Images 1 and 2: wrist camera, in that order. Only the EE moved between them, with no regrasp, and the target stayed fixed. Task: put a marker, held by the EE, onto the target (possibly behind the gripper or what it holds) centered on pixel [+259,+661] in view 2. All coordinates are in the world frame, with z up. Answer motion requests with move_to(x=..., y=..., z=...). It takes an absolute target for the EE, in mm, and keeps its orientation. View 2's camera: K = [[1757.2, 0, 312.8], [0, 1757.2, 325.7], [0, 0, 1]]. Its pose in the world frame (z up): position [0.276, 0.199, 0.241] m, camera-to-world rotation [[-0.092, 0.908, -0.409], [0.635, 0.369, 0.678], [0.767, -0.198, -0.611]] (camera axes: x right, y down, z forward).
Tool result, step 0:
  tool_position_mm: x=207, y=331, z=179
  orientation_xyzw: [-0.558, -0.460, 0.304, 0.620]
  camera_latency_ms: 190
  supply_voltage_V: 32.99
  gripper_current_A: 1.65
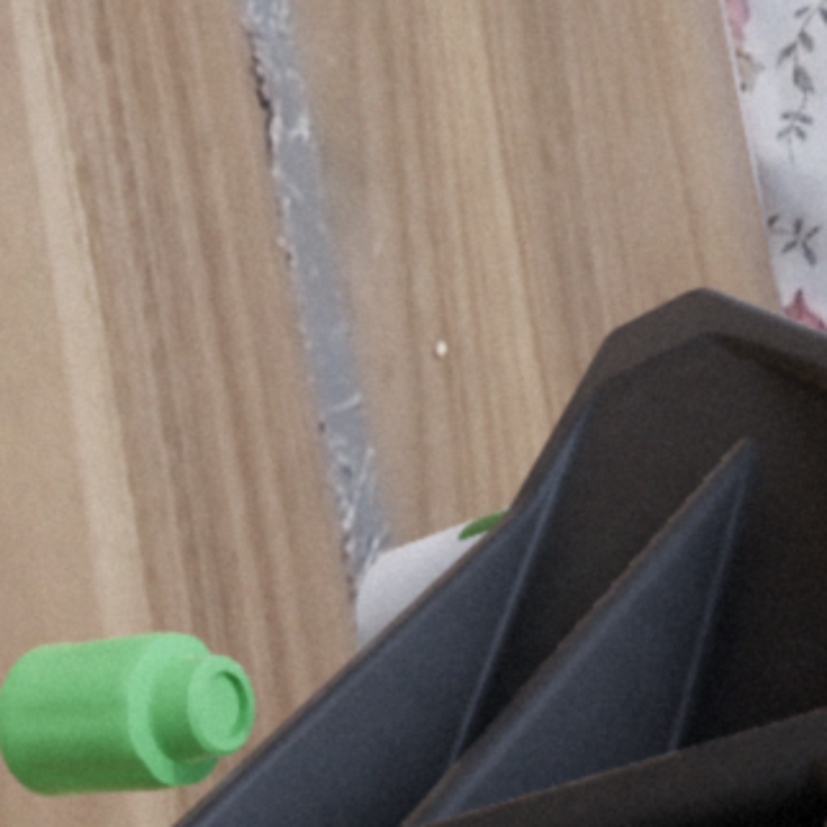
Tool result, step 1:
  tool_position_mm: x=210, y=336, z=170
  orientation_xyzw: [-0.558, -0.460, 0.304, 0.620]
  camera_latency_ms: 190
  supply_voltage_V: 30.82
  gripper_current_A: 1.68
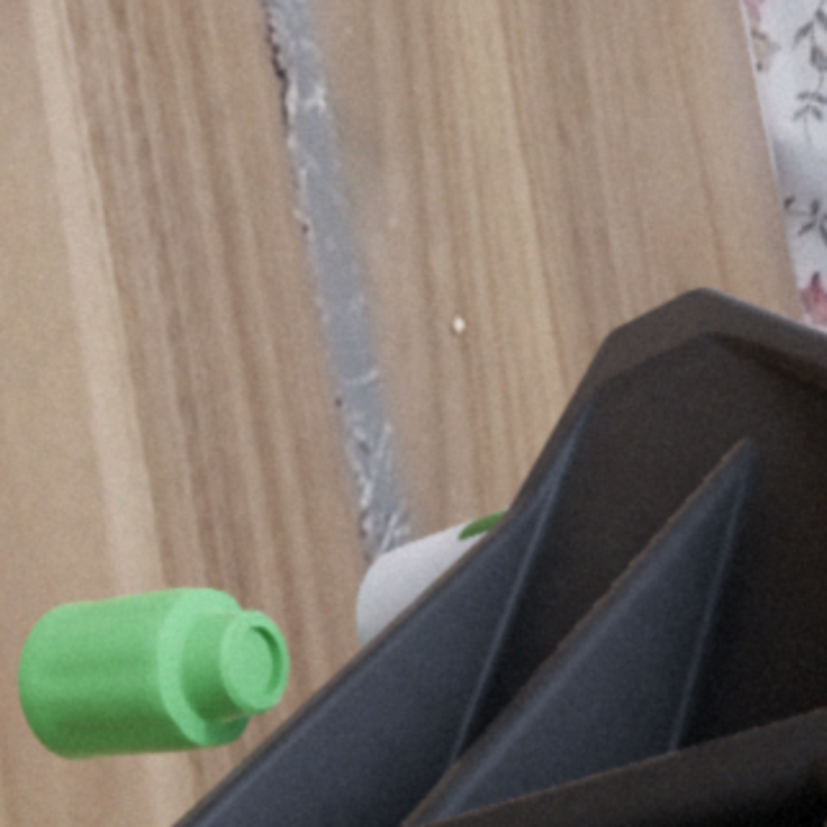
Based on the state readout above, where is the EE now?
x=210, y=336, z=170
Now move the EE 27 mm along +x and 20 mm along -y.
move_to(x=237, y=316, z=170)
